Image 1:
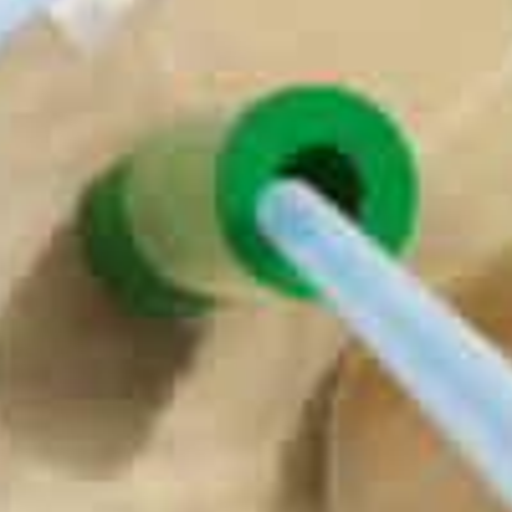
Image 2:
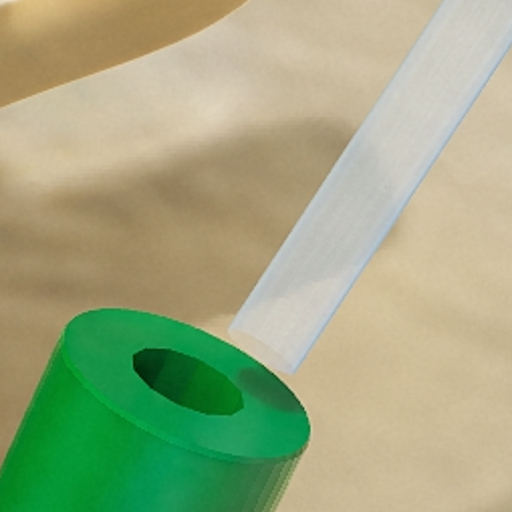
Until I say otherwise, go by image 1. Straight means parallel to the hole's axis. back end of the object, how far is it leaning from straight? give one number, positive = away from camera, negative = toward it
-10°
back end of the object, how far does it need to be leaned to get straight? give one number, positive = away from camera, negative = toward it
+10°
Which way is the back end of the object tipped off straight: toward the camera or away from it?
The back end is tipped toward the camera.
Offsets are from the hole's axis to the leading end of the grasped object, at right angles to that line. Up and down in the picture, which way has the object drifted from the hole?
Down
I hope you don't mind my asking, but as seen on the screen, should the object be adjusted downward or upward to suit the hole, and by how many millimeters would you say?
Upward, 2 mm
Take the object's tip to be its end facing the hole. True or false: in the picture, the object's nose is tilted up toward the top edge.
True
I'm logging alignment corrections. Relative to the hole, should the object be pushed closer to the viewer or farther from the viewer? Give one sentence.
It should be pushed farther from the viewer.
